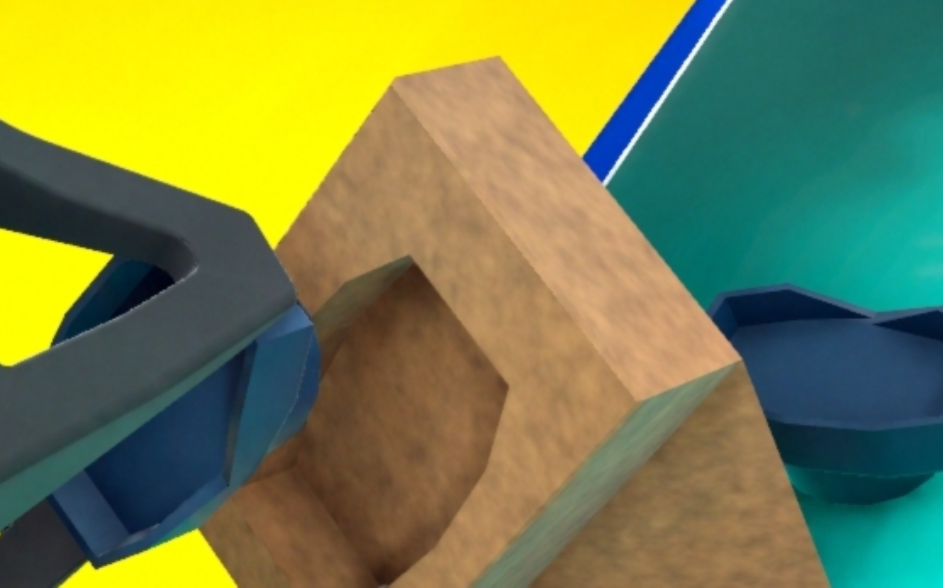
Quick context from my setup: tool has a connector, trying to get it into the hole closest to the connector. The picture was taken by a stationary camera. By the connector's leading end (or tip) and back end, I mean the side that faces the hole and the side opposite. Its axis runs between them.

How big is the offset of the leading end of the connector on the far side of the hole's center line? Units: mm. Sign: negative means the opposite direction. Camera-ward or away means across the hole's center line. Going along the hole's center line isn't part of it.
+6

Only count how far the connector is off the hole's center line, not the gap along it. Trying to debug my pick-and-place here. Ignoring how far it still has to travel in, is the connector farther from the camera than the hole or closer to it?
Farther

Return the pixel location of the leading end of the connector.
(259,358)

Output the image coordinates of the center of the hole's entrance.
(359,443)

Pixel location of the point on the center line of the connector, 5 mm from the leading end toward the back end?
(233,367)

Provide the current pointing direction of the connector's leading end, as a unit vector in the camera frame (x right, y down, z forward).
[0.63, -0.22, 0.75]

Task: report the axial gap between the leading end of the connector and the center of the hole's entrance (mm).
7 mm

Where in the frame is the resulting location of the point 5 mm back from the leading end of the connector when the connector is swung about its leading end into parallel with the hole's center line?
(232,366)

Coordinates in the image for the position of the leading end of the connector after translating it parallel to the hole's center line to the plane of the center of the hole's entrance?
(294,346)

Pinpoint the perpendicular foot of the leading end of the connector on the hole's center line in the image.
(324,456)

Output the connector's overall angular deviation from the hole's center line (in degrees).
2 deg
